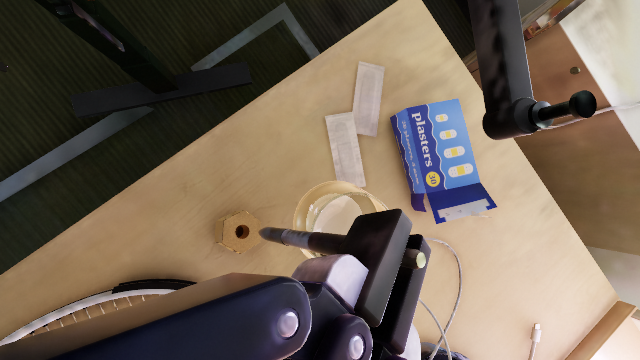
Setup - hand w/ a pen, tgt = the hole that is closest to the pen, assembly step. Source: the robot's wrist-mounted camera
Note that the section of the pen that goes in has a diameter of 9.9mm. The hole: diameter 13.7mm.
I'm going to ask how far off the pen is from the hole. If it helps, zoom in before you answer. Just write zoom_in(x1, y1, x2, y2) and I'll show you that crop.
zoom_in(200, 180, 300, 280)
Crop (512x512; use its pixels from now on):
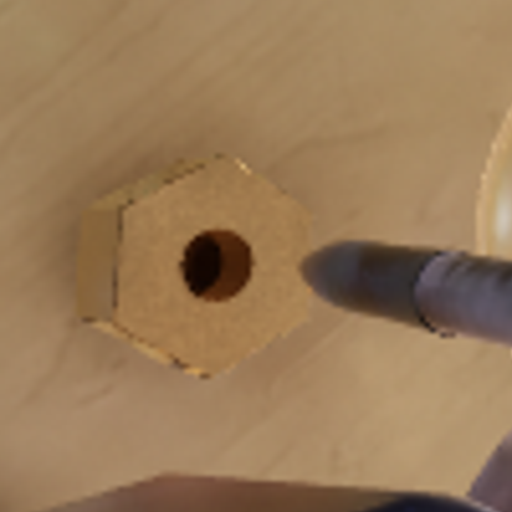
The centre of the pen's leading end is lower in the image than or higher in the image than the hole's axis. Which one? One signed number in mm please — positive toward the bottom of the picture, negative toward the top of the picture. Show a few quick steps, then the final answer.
Leading end at [302, 266], hole at [217, 264]
Gap along the axis ≈ 63.3 mm
Pushed straight in, it lands at [197, 260]
Its miss has a component of 4.4 px toward the top of the picture
Scale that way ≈ 5.39 px/mm
Offset = 4.4 / 5.39 = 0.8 mm
So: -0.8
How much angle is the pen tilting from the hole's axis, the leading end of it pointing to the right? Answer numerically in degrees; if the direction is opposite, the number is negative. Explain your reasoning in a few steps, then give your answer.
Leading end at [302, 266]
50 mm back along its center line: [450, 292]
If it were straight, that would be at [436, 274]
The difference has a component of 14.5 px to the right
At about 7.98 px/mm, that's 14.5 / 7.98 = 1.8 mm
Its rear end leans asin(1.8 / 50) = 2° that way, so its leading end points to the left
So: -2
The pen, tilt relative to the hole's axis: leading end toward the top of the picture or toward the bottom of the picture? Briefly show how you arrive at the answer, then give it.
Leading end at [302, 266]
50 mm back along its center line: [450, 292]
If it were straight, that would be at [436, 274]
The difference has a component of 18.1 px toward the bottom of the picture
At about 8.83 px/mm, that's 18.1 / 8.83 = 2.0 mm
Its rear end leans asin(2.0 / 50) = 2° that way, so its leading end points toward the top of the picture
So: Up
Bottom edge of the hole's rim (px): [215, 302]
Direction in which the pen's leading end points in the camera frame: [-0.54, 0.11, 0.83]
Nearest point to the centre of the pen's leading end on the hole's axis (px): [326, 271]
